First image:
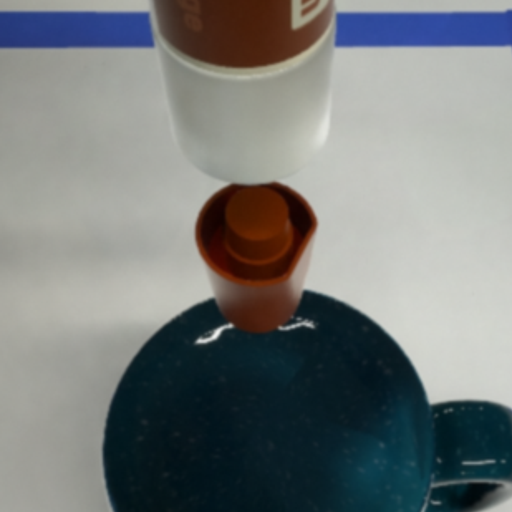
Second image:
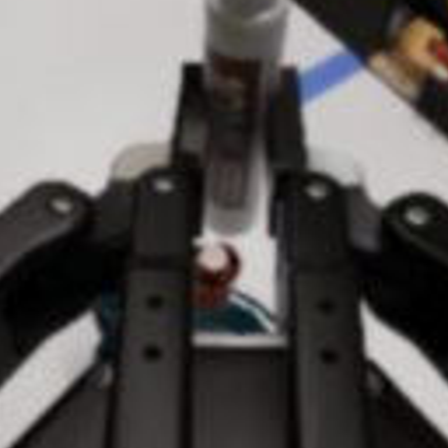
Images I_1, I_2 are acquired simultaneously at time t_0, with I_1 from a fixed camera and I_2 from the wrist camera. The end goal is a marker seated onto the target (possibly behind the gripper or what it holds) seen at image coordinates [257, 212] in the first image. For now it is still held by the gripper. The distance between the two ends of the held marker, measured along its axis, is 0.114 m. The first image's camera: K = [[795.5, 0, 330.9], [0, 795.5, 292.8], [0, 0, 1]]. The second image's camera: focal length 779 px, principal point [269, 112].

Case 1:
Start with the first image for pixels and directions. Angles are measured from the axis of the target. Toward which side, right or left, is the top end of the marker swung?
left
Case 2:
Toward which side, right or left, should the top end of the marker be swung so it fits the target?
right
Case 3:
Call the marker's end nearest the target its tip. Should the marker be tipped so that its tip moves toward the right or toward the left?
Its tip should move toward the left.
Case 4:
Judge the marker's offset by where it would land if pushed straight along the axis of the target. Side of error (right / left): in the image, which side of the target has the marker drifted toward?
Left
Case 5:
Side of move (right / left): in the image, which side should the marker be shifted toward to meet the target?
Right
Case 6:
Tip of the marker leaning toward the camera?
Yes
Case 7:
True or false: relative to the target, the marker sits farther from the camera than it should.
False
